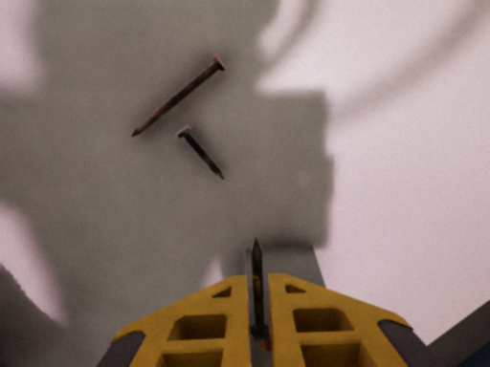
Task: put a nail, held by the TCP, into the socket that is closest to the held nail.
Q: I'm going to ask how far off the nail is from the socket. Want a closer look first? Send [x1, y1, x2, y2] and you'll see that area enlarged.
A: [180, 217, 330, 367]
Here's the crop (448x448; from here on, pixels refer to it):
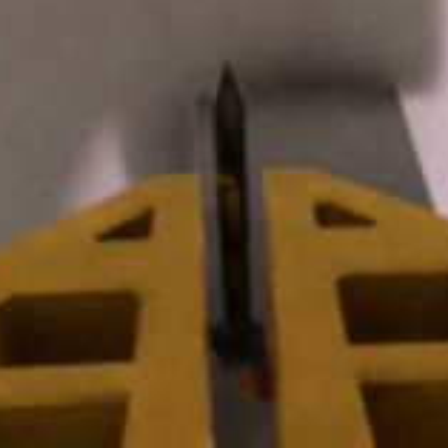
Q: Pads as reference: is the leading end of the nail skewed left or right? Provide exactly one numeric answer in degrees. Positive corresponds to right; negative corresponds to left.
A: 0
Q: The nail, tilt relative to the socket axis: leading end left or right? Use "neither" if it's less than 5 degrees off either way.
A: neither
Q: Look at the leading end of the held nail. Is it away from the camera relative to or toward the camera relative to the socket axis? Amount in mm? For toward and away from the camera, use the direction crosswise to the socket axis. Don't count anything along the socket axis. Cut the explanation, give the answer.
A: toward, 1.9 mm
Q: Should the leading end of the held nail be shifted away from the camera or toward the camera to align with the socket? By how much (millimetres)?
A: away, 1.9 mm
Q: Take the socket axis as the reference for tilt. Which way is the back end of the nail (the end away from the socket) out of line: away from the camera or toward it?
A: Toward it
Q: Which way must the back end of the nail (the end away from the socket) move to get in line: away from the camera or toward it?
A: Away from the camera
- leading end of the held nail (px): [238, 349]
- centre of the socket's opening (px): [266, 372]
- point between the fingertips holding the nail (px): [233, 203]
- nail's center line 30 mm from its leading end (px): [228, 107]
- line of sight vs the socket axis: 41 degrees
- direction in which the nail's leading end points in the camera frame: [0.05, 0.90, 0.44]
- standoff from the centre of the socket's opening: 5.6 mm
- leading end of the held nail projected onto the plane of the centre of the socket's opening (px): [241, 389]
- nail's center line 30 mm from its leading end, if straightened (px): [220, 100]
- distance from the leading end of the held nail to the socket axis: 3.3 mm
